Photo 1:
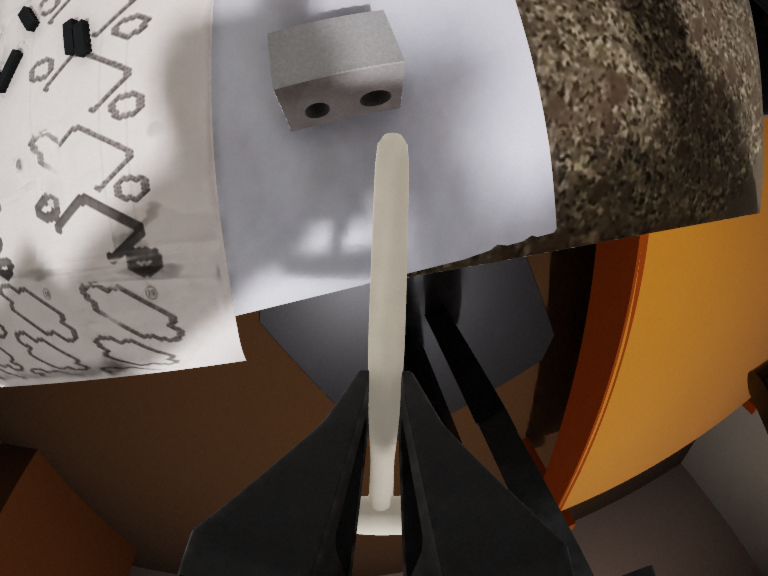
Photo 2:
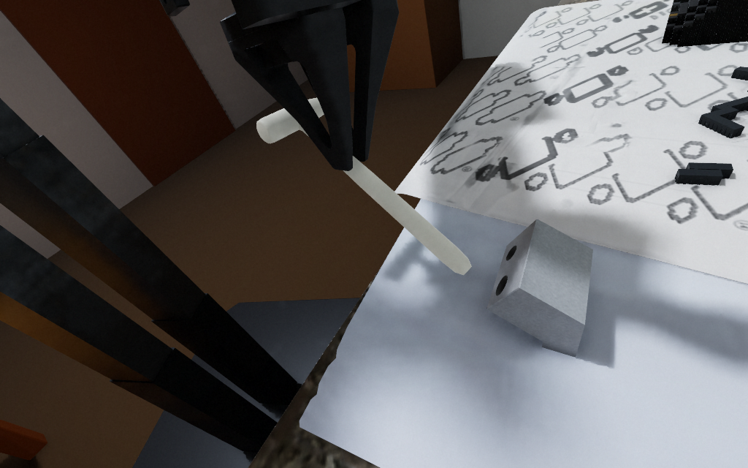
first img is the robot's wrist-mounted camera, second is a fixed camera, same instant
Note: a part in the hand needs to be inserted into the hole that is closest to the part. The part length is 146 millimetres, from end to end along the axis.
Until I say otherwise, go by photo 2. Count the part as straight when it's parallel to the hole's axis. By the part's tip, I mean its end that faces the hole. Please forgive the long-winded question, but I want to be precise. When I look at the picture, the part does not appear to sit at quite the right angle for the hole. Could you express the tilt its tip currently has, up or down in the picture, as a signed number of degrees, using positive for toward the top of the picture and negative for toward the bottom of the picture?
-12°
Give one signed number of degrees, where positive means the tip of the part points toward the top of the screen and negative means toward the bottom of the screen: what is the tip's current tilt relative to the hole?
-12
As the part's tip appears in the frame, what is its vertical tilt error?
Tip tilted down
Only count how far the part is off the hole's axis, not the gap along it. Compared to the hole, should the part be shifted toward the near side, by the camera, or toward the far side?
Toward the far side, 0.9 mm.
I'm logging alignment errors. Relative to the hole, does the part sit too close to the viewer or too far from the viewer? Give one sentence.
It sits too close to the viewer.
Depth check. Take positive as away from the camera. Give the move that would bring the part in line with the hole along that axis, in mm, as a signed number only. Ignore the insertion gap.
+0.9
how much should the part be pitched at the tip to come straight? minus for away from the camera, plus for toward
-9°
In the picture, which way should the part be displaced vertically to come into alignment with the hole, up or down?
Up
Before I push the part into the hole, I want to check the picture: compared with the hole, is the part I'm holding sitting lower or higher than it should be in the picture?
lower
